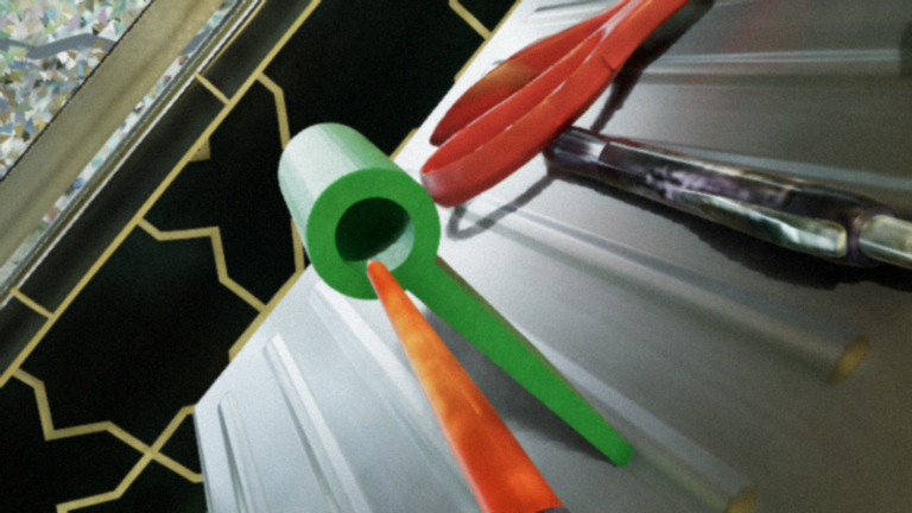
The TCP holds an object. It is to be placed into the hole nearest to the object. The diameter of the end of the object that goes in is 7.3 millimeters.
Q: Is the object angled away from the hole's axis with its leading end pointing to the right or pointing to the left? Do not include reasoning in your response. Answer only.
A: left
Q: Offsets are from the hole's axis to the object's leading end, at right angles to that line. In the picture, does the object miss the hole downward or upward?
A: It misses downward in the picture.
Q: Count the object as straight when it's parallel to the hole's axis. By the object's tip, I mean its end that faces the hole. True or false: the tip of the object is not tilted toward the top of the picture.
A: False
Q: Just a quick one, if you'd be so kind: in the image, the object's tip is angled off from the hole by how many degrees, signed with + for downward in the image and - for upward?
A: -21°
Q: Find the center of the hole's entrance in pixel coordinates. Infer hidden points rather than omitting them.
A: (375, 236)
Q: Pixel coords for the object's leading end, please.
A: (368, 257)
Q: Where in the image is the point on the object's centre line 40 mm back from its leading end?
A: (496, 465)
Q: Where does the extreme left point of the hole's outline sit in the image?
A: (334, 239)
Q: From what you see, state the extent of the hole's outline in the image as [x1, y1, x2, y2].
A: [335, 197, 414, 274]
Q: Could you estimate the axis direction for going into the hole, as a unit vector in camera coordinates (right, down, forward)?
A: [-0.28, -0.28, 0.92]
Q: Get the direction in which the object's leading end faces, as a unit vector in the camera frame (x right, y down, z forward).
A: [-0.44, -0.59, 0.68]
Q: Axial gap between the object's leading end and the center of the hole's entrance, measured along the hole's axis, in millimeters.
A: 1.4 mm
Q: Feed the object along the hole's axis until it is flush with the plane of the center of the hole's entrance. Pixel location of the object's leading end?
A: (366, 255)
